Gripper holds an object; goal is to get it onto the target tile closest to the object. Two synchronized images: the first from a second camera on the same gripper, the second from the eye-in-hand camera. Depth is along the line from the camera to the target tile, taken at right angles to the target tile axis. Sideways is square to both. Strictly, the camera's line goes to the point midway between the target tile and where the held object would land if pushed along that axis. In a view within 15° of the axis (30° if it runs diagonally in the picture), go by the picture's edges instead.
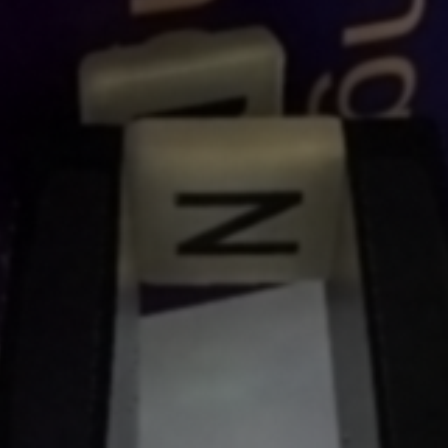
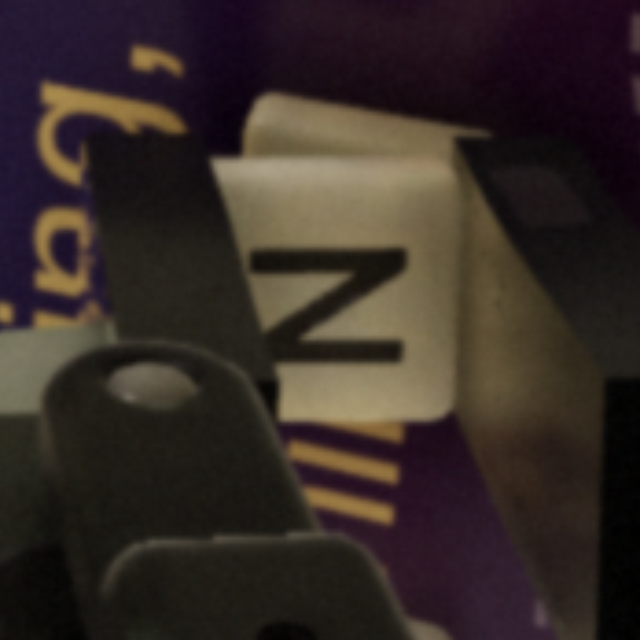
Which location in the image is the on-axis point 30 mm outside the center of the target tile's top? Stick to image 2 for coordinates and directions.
(281, 514)

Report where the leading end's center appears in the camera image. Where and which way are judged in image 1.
(236, 189)

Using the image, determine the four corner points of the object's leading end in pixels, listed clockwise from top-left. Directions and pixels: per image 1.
(125, 116), (348, 113), (333, 250), (136, 253)

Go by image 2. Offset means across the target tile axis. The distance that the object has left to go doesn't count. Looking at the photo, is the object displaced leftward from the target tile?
Yes

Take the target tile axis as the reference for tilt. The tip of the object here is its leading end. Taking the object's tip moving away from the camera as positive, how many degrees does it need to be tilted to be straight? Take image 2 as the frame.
-14°

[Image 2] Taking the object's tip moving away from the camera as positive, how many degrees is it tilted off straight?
14°

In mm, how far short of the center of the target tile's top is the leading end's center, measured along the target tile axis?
6.2 mm

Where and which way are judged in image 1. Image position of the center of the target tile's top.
(190, 145)

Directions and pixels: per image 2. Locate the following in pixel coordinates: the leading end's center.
(316, 277)

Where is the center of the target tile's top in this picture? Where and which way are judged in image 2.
(360, 249)

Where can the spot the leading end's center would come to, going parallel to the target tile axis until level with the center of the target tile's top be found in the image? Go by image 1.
(213, 151)

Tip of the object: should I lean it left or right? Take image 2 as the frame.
Right.

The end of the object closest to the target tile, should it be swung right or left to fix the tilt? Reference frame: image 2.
It should be swung right.

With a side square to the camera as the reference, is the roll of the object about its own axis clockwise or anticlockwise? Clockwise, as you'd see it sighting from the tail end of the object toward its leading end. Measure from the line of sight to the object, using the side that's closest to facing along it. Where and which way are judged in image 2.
clockwise

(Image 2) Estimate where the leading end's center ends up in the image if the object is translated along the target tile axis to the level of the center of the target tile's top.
(332, 229)

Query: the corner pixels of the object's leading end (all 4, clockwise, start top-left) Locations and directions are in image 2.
(186, 156), (454, 153), (443, 395), (183, 397)

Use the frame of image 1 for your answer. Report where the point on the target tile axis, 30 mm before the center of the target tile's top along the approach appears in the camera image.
(320, 359)

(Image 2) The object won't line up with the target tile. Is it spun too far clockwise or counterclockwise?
It's spun 3° too far counterclockwise.

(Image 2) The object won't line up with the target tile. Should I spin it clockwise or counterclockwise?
Spin it 3° clockwise.

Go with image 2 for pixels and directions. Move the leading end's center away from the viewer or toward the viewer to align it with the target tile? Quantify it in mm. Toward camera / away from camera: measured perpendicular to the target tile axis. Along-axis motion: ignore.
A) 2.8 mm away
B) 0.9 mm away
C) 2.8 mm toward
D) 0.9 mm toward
B

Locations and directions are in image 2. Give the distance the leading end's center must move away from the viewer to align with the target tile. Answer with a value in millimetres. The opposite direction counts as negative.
0.9

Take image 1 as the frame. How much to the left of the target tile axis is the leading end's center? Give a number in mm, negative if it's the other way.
-1.5

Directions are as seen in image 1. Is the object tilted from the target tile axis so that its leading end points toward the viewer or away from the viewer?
toward

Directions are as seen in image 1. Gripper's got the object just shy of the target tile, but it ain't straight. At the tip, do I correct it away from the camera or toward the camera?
Away
